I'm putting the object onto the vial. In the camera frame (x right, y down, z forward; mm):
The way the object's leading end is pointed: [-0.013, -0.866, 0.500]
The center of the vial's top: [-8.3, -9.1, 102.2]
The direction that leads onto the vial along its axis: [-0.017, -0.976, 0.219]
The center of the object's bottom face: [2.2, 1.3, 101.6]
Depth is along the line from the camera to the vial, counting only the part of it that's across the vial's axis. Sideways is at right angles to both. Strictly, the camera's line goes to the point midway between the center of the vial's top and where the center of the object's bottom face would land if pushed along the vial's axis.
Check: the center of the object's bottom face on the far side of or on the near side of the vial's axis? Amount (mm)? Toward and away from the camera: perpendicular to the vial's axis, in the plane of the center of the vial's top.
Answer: Far side, 1.4 mm
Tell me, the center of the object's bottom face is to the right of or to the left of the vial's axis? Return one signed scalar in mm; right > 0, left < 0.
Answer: 10.4
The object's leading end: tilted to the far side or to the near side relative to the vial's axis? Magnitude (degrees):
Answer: Far side, 17°
